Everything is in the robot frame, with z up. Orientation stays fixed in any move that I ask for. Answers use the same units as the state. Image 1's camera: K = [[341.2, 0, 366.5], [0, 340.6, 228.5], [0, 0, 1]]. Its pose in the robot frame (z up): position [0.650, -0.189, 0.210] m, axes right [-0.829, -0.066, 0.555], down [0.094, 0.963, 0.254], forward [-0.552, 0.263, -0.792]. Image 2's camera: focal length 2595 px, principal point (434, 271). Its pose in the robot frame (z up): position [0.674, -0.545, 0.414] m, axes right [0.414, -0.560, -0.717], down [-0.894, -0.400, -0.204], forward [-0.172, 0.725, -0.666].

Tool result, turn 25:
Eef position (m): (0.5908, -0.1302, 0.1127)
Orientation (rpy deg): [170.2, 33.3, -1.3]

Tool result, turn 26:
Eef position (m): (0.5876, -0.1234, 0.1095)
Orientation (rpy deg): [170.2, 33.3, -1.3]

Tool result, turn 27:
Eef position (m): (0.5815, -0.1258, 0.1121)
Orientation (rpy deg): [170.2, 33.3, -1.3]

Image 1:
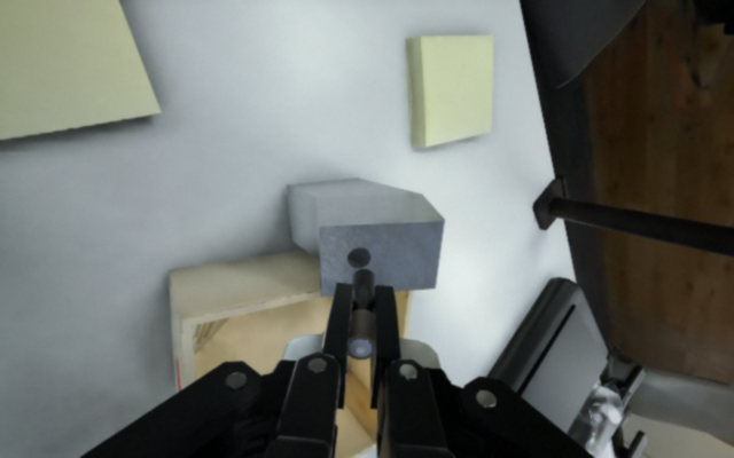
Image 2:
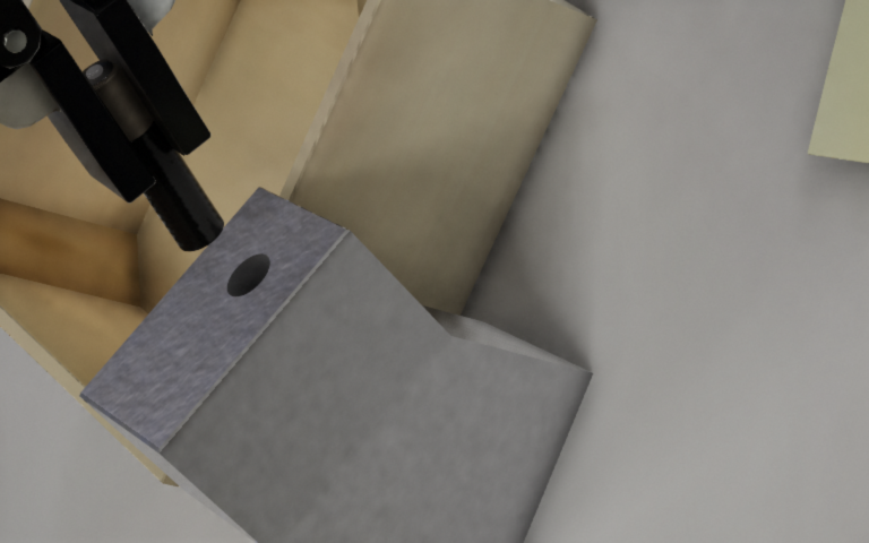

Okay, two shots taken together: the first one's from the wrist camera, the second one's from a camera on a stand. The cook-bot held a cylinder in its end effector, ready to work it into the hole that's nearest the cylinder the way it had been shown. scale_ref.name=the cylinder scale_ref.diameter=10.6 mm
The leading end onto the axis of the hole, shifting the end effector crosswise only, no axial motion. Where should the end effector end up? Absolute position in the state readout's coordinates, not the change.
(0.5822, -0.1290, 0.1124)

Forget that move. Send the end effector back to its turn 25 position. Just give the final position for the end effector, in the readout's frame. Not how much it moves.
(0.5908, -0.1302, 0.1127)
